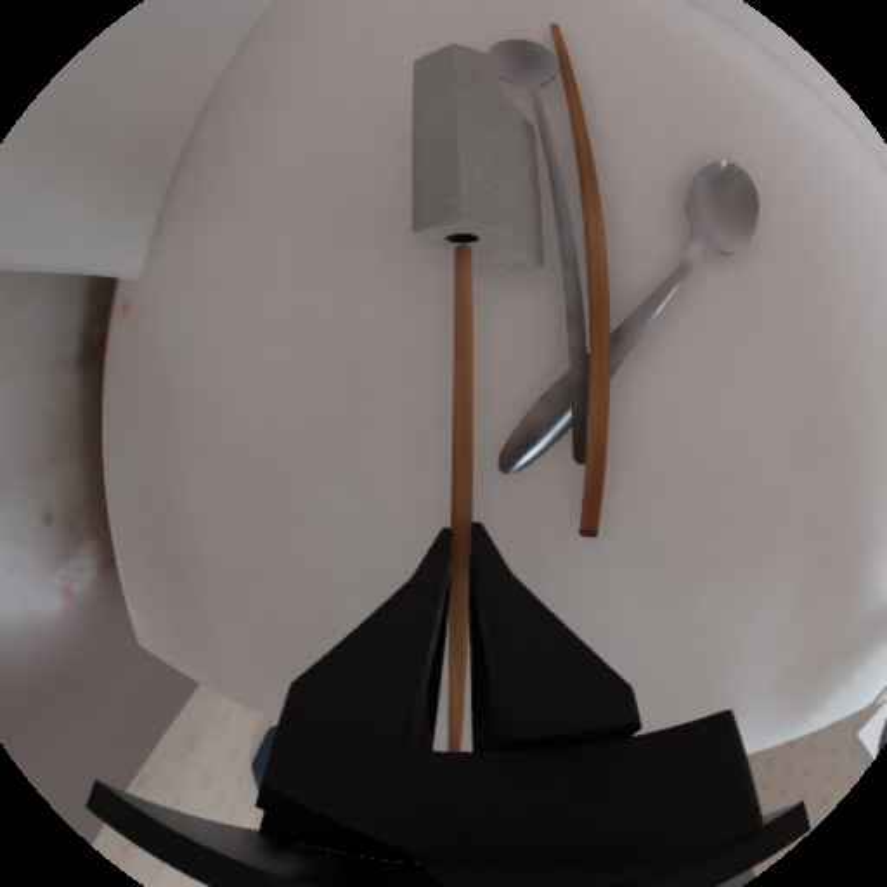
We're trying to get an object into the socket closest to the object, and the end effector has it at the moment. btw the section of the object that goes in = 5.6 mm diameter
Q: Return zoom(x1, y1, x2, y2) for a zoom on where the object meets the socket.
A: zoom(380, 190, 560, 370)
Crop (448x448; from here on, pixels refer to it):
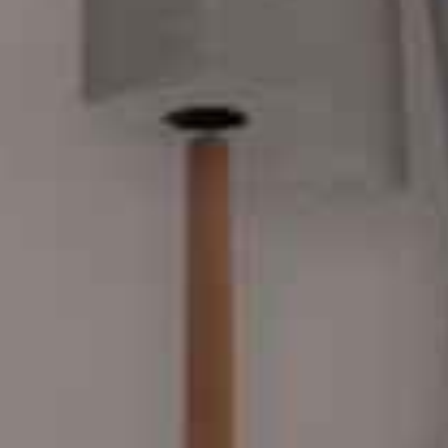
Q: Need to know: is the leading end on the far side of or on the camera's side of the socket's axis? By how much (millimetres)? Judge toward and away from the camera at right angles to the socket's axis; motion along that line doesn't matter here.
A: 1.6 mm to the far side
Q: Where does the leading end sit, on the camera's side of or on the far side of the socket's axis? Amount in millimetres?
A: 1.6 mm to the far side
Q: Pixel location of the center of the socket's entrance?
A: (205, 119)
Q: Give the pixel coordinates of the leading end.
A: (208, 138)
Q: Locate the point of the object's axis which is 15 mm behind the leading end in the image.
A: (208, 271)
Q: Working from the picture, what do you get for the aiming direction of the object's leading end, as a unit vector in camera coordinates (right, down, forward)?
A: [0.00, -0.96, -0.29]
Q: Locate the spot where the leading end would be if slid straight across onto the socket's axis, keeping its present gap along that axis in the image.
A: (206, 134)
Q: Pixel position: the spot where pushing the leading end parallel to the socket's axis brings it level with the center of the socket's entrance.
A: (207, 123)
